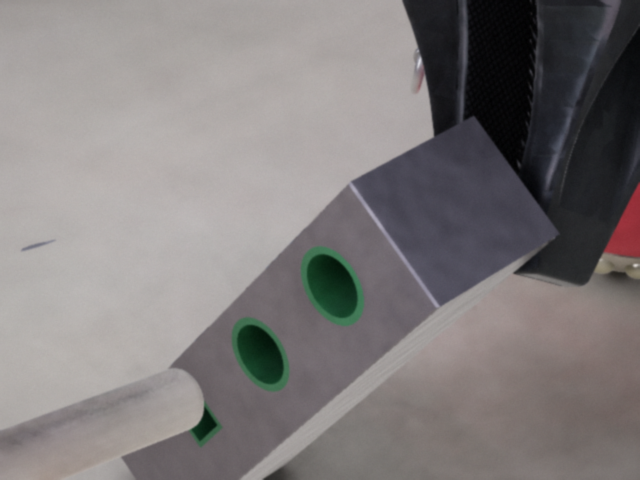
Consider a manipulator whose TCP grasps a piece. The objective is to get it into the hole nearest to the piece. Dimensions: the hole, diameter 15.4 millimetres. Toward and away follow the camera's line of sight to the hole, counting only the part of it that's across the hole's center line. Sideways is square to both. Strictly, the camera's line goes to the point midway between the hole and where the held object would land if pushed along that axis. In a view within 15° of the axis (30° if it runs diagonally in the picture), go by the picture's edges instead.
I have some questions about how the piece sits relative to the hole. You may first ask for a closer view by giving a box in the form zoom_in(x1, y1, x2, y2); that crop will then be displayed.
zoom_in(30, 140, 370, 480)
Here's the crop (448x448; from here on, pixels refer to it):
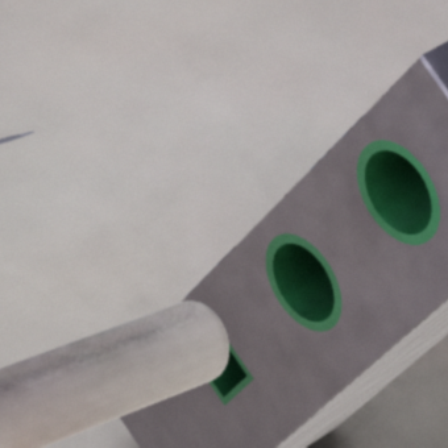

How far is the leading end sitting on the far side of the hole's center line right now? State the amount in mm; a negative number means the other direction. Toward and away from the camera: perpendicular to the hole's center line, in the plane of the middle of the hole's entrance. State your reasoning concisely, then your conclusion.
Leading end at [207, 337], hole at [303, 282]
Gap along the axis ≈ 25.9 mm
Pushed straight in, it lands at [313, 275]
Its miss has a component of 13.0 px nearer to the camera
Scale that way ≈ 3.27 px/mm
Offset = 13.0 / 3.27 = 4.0 mm
Final answer: -4.0

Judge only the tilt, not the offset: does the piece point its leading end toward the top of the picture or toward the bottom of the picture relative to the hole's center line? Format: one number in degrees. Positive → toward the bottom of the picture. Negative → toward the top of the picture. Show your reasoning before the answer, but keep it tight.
Leading end at [207, 337]
30 mm back along its center line: [72, 388]
If it were straight, that would be at [75, 414]
The difference has a component of 23.9 px toward the top of the picture
At about 6.07 px/mm, that's 23.9 / 6.07 = 3.9 mm
Its tail end leans asin(3.9 / 30) = 7° that way, so its leading end points toward the bottom of the picture
Final answer: 7

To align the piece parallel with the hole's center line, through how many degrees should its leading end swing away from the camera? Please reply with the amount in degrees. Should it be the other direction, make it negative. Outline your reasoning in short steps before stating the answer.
Leading end at [207, 337]
30 mm back along its center line: [72, 388]
If it were straight, that would be at [75, 414]
The difference has a component of 7.8 px nearer to the camera
At about 3.08 px/mm, that's 7.8 / 3.08 = 2.5 mm
Its tail end leans asin(2.5 / 30) = 5° that way, so its leading end points further from the camera
Final answer: -5

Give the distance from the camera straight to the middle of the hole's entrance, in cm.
49.9 cm

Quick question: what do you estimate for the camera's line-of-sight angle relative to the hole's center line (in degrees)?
55°

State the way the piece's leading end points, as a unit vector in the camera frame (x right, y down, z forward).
[0.70, -0.23, 0.67]
